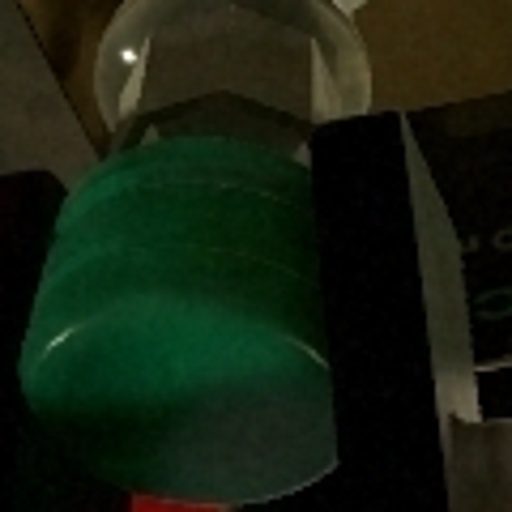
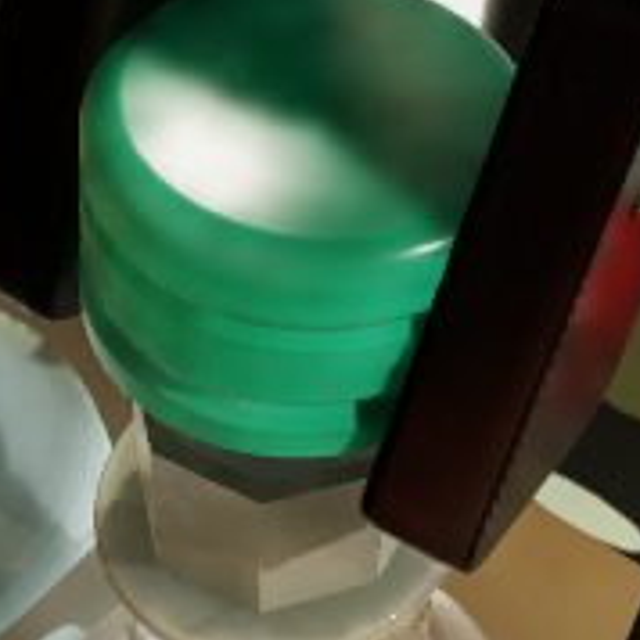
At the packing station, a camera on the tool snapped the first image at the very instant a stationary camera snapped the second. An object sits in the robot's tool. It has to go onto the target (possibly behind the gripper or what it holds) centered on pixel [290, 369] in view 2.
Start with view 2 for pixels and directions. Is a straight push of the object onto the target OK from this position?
Not yet. Swing the object's tail end 3° to the left, pivoting on its leading end. Then slide it straight on.

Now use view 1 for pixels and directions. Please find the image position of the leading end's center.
[212, 255]

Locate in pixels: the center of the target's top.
[223, 187]

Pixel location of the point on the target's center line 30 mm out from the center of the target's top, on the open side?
[198, 462]

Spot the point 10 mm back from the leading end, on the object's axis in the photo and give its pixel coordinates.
[199, 348]

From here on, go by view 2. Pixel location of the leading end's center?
[300, 289]

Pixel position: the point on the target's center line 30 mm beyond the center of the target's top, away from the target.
[302, 26]

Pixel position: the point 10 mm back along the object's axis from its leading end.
[314, 179]

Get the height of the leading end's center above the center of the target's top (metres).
0.0085 m

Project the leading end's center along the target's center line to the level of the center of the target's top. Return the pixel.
[297, 371]

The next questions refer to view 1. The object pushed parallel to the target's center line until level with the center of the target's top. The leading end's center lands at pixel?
[218, 189]
